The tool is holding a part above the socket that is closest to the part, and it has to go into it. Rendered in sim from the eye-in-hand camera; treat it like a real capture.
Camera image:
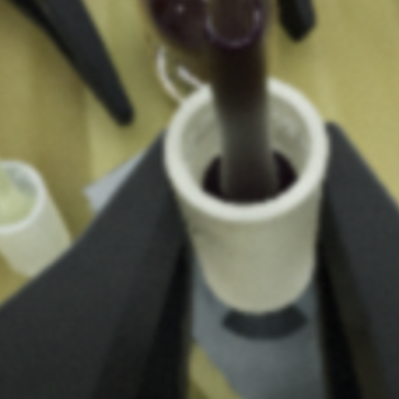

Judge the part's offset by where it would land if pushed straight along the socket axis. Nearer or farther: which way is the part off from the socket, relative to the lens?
Farther
